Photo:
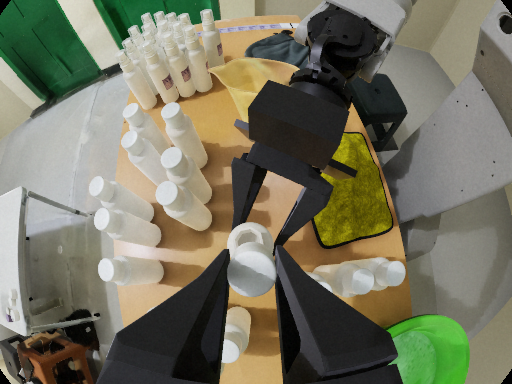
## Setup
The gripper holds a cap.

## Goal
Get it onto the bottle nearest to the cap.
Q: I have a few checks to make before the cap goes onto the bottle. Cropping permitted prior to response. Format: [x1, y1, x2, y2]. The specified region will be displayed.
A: [190, 210, 300, 320]
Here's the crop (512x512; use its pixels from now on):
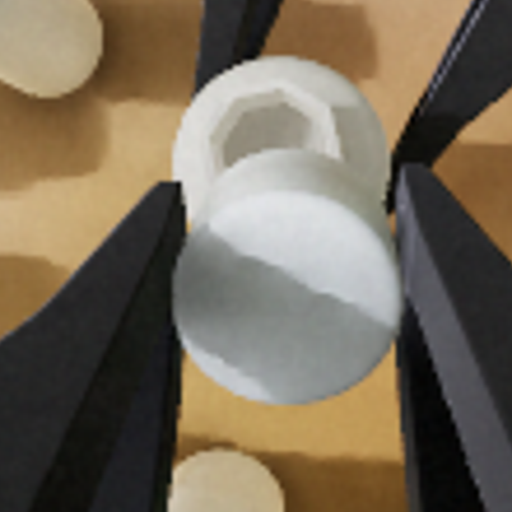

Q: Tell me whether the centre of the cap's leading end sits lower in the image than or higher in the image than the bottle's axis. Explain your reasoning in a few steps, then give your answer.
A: Bottom at (291, 243), bottle at (270, 148)
Gap along the axis ≈ 9.4 mm
Pushed straight on, it lands at (293, 242)
Its miss has a component of 94.2 px toward the bottom of the picture
Scale that way ≈ 7.26 px/mm
Offset = 94.2 / 7.26 = 13.0 mm
Answer: lower

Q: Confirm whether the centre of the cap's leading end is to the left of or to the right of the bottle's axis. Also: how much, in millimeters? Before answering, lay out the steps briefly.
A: Bottom at (291, 243), bottle at (270, 148)
Gap along the axis ≈ 9.4 mm
Pushed straight on, it lands at (293, 242)
Its miss has a component of 24.1 px to the right
Scale that way ≈ 7.35 px/mm
Offset = 24.1 / 7.35 = 3.3 mm
Answer: 3.3 mm right

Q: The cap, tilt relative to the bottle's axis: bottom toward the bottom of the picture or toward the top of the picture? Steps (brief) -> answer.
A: Bottom at (291, 243)
20 mm back along its center line: (287, 296)
If it were straight, that would be at (285, 245)
The difference has a component of 51.6 px toward the bottom of the picture
At about 9.21 px/mm, that's 51.6 / 9.21 = 5.6 mm
Its top leans asin(5.6 / 20) = 16° that way, so its bottom points toward the top of the picture
Answer: up
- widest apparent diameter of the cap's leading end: 200 px
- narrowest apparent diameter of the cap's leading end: 186 px
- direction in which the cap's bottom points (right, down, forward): [0.00, 0.03, 1.00]
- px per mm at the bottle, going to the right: 7.3
